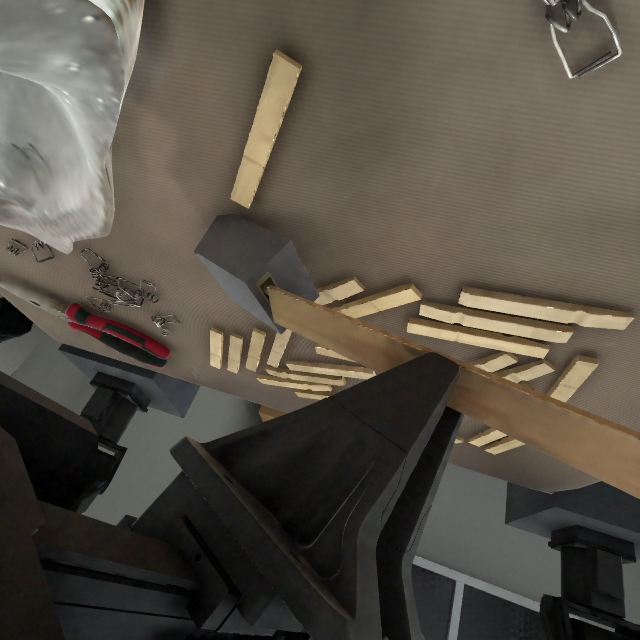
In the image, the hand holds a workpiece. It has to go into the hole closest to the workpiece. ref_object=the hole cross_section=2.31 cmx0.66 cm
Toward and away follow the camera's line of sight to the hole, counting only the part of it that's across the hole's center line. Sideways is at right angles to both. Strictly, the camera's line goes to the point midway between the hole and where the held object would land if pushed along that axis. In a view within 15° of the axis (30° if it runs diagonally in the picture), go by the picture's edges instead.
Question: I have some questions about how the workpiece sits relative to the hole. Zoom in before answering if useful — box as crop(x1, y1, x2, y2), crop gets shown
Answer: crop(180, 190, 410, 420)
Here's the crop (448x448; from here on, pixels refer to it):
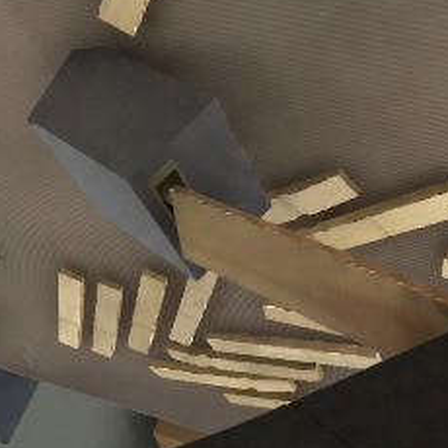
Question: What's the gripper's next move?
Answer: Swing the workpiece's tail end 6.0° toward the bottom of the picture, pivoting on its leading end. Twist it 21.3° counterclockwise, as seen from its tail end. Move the workpiece 3 mm toward the top of the picture and 3 mm to the far side. Then guide it straight in.
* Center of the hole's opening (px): (186, 210)
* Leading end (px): (180, 222)
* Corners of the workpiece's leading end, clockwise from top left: (169, 188), (177, 184), (190, 254), (183, 258)
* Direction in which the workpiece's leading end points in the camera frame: [-0.73, -0.31, 0.61]
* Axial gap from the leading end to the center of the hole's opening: 3 mm
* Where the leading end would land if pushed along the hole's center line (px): (171, 217)
